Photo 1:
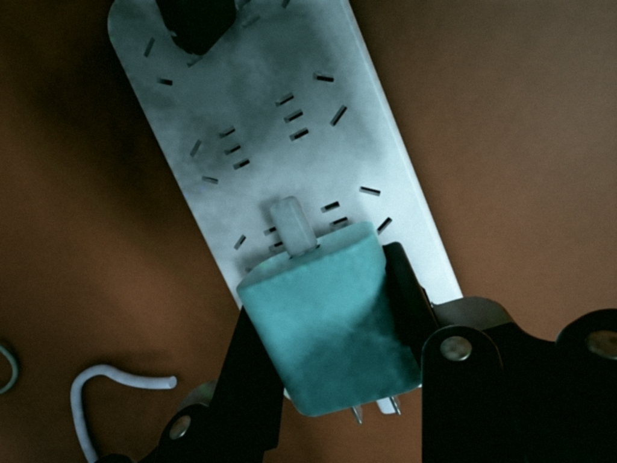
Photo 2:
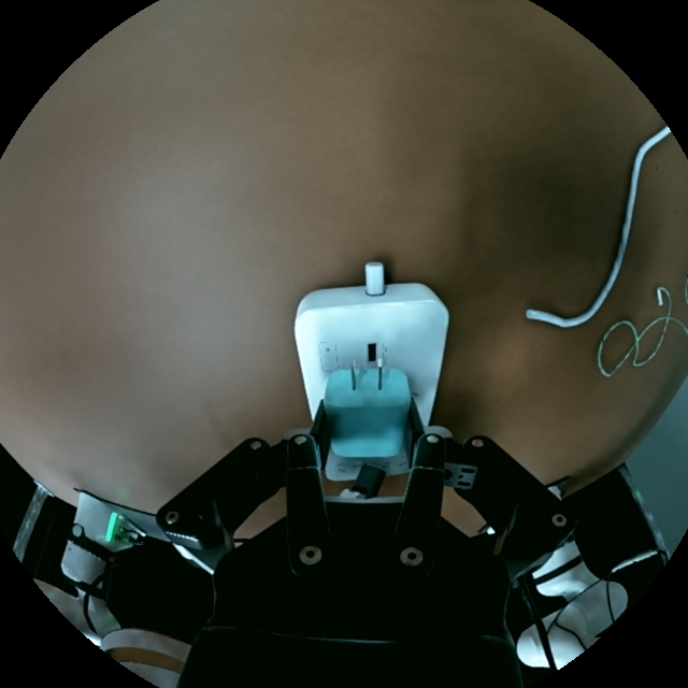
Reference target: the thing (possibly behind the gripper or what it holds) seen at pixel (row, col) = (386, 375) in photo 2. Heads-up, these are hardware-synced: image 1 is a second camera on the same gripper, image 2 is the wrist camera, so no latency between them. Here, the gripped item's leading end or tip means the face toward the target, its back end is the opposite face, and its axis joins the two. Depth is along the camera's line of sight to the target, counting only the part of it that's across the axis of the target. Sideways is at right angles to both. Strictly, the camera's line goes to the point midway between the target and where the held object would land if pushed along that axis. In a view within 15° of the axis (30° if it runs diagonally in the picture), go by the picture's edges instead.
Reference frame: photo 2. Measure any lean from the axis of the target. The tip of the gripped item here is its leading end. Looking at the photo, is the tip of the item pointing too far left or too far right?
It's pointing too far right.
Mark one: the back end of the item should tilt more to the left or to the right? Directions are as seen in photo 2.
right
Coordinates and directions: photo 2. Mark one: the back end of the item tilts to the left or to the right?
left
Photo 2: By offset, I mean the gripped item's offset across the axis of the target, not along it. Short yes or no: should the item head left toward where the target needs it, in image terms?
No
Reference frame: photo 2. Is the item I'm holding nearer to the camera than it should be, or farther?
It's nearer than it should be.
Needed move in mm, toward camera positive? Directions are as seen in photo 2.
-4.6 mm
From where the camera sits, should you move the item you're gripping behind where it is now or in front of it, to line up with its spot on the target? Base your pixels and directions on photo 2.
Behind
